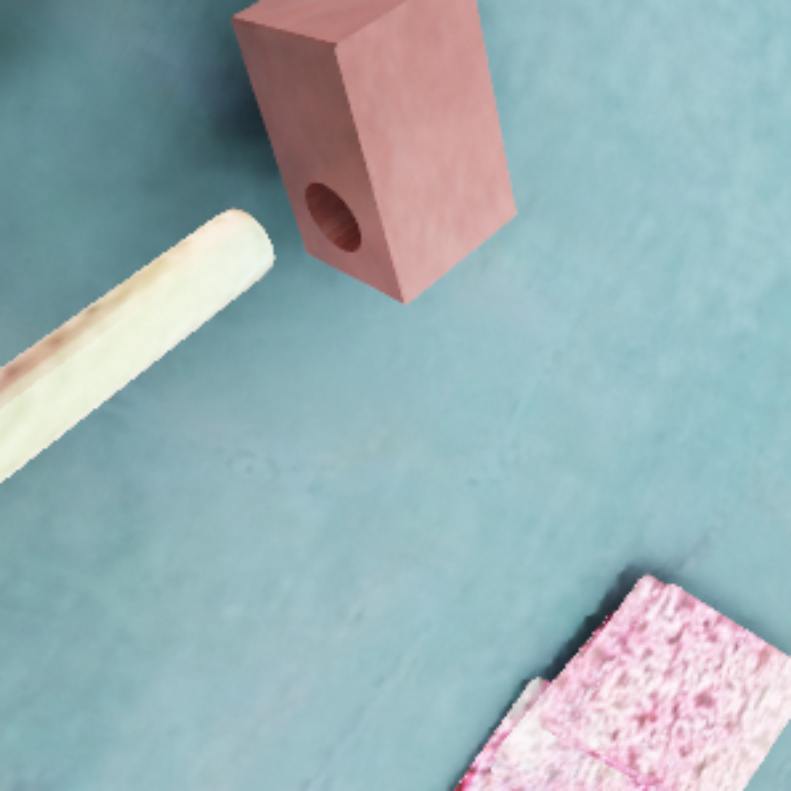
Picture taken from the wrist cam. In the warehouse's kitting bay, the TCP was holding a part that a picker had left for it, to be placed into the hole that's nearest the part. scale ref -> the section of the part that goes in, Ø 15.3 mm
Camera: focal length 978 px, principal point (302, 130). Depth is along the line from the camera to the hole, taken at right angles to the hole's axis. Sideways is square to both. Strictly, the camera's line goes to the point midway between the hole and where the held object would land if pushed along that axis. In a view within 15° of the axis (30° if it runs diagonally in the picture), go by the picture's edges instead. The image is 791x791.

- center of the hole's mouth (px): (332, 217)
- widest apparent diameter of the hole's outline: 82 px
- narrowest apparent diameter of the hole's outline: 36 px

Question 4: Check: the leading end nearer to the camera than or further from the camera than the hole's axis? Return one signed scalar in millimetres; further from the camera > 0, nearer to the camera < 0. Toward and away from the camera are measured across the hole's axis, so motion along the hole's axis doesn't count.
0.2
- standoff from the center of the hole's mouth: 17.4 mm
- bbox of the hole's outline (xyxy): [305, 182, 361, 252]

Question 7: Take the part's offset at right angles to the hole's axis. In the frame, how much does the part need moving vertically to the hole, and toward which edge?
6.5 mm, toward the bottom edge

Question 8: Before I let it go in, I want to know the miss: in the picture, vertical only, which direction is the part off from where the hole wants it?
Up
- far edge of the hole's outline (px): (318, 227)
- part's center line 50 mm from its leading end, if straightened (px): (43, 383)

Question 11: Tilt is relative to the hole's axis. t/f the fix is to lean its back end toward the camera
false

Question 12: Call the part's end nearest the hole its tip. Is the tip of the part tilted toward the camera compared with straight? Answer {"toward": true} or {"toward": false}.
{"toward": false}
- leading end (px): (252, 236)
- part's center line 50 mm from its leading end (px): (53, 385)
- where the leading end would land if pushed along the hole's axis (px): (314, 192)
